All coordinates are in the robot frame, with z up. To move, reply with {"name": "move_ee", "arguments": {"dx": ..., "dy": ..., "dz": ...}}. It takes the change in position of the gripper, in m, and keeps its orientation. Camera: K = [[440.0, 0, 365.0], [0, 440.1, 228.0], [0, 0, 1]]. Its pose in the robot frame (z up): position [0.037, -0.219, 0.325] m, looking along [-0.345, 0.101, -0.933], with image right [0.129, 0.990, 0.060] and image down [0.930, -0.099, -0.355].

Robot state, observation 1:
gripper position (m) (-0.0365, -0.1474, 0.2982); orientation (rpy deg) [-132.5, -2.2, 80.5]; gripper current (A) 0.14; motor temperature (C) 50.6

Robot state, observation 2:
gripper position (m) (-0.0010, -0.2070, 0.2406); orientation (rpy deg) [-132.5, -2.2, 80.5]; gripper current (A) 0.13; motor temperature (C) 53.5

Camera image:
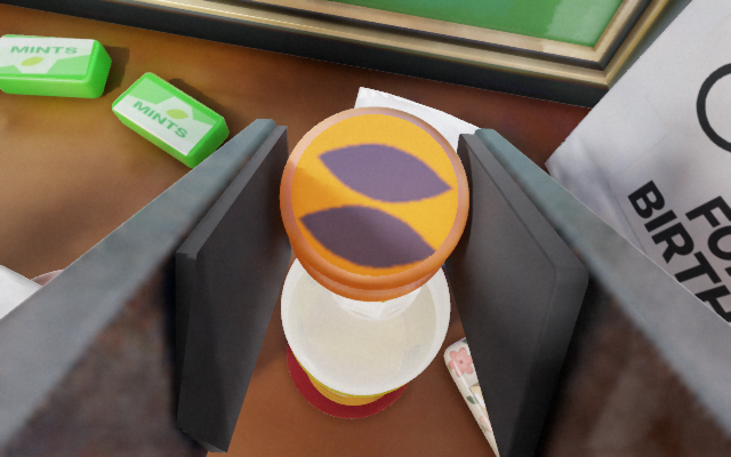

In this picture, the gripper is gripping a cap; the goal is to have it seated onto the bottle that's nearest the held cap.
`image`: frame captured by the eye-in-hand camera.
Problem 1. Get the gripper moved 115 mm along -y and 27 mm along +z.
{"name": "move_ee", "arguments": {"dx": 0.0000, "dy": -0.1150, "dz": 0.0270}}
